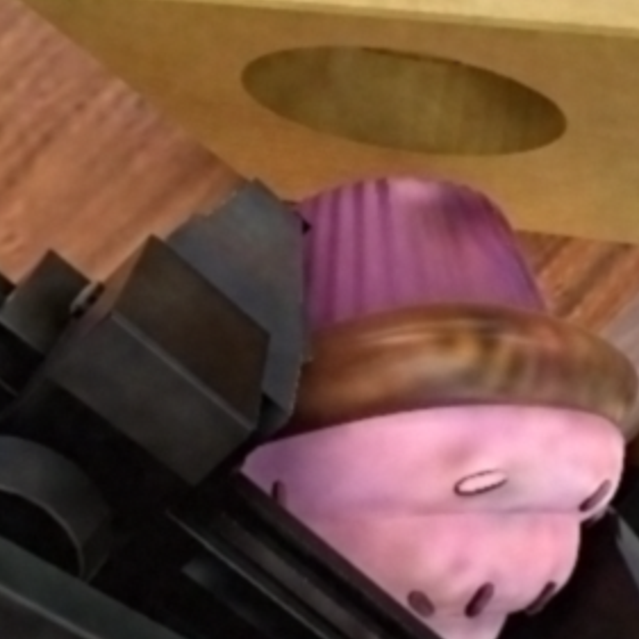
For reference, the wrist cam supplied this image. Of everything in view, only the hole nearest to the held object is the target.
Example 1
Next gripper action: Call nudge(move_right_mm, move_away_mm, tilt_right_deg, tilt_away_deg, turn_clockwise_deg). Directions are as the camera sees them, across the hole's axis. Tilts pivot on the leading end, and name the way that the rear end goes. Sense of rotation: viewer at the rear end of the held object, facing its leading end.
nudge(-0.2, -6.6, -13, 17, 0)
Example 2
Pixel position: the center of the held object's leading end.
(384, 229)
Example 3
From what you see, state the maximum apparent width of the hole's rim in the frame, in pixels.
329 px
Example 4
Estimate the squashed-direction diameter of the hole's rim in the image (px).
99 px
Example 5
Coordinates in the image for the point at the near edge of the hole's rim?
(411, 51)
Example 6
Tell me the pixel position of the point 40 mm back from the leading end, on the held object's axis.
(416, 551)
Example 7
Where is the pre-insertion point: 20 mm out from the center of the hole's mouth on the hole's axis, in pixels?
(376, 269)
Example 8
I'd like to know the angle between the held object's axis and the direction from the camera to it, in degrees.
65°
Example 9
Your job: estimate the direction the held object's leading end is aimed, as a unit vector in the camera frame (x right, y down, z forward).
[-0.08, -0.93, 0.37]
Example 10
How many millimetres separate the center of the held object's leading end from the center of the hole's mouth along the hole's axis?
14.0 mm
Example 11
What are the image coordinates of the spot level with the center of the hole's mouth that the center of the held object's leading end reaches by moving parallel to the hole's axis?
(401, 124)
